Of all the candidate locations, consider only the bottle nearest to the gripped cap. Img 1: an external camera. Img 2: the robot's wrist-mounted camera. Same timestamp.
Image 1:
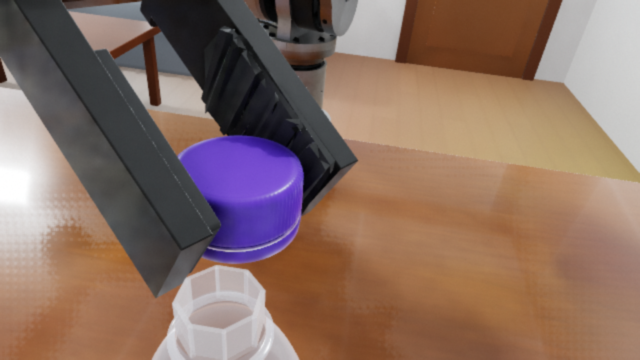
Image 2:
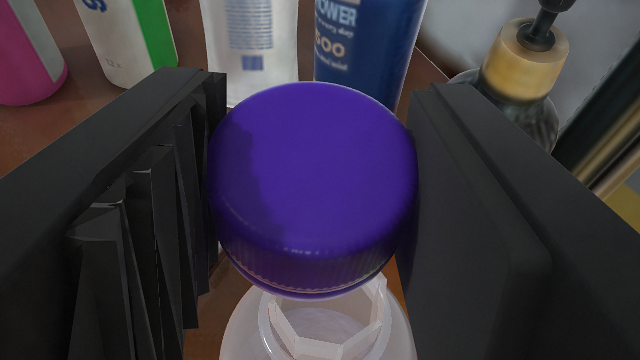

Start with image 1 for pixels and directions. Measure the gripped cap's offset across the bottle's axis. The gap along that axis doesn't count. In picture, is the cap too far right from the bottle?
Yes
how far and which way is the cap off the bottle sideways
5.4 mm right
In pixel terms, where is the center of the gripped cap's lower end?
[239, 220]
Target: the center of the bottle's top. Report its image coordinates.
[220, 296]
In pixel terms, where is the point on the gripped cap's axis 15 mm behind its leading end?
[237, 169]
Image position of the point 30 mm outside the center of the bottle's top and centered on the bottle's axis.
[215, 209]
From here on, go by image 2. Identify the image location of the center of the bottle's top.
[328, 290]
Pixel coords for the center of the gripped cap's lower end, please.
[309, 214]
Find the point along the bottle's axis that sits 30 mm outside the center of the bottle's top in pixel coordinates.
[339, 219]
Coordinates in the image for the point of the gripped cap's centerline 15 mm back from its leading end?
[313, 160]
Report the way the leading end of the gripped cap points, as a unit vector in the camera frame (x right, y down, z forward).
[-0.06, 0.55, 0.83]
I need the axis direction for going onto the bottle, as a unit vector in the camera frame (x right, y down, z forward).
[-0.04, 0.55, 0.83]
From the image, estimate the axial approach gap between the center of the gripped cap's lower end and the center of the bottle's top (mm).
25.9 mm
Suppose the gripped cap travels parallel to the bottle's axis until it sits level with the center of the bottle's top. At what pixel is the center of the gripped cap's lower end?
[306, 276]
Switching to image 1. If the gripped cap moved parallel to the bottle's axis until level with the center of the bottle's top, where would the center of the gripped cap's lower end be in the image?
[240, 293]
